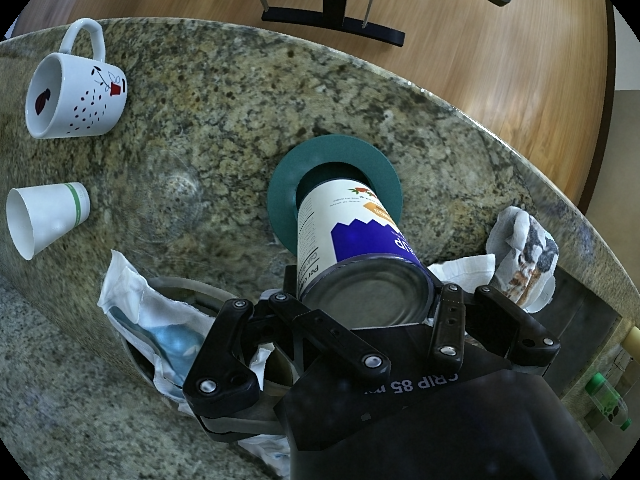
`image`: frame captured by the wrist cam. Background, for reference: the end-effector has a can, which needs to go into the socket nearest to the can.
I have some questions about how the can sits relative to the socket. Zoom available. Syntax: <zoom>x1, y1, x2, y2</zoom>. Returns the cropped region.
<zoom>240, 130, 470, 360</zoom>
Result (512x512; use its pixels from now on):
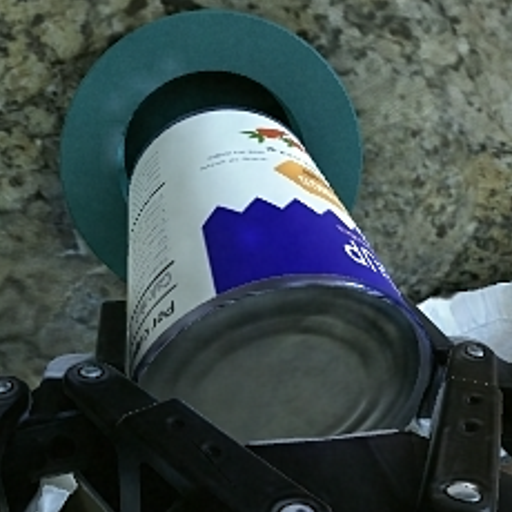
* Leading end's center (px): (222, 196)
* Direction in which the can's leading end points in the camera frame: [-0.07, -0.52, 0.85]
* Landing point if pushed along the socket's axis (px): (221, 190)
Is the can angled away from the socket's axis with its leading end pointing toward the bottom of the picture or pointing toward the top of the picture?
Up
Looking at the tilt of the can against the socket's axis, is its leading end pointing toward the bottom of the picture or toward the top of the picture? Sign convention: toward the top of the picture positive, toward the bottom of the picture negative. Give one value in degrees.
12
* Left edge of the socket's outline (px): (117, 166)
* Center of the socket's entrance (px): (212, 166)
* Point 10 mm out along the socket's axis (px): (213, 171)
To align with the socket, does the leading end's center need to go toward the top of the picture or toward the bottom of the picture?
Up
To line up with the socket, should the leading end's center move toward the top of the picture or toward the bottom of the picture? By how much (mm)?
Up, 10 mm
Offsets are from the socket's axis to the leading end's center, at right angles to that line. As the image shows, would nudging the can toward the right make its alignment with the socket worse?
Yes
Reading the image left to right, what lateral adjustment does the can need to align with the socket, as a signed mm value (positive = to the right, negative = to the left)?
-4 mm
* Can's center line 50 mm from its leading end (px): (244, 266)
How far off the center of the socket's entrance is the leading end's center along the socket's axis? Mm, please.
Unclear when looking along the axis: about 0 to 23 mm. A side view would settle it.
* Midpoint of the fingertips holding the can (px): (252, 313)
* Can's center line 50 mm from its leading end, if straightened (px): (232, 237)
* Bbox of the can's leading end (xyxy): [127, 105, 314, 275]
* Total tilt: 13°
